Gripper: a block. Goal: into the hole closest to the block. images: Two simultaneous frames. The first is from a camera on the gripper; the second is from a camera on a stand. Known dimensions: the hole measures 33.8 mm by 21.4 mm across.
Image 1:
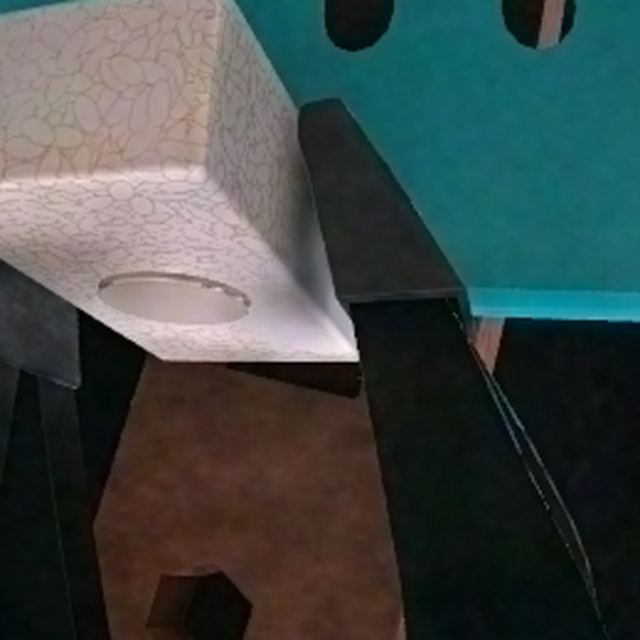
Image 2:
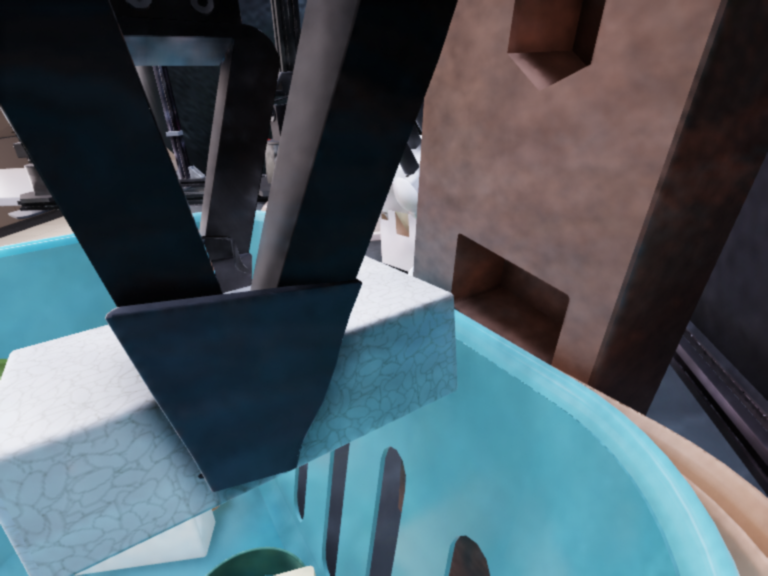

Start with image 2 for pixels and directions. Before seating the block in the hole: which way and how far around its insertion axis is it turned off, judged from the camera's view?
counterclockwise 12°
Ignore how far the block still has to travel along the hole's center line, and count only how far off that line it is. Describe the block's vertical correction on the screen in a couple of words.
Move it down
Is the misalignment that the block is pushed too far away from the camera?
Yes
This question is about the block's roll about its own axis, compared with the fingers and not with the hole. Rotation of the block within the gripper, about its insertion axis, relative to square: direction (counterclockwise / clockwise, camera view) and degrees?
clockwise, 9°
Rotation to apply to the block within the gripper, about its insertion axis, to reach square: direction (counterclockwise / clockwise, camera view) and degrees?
counterclockwise, 9°
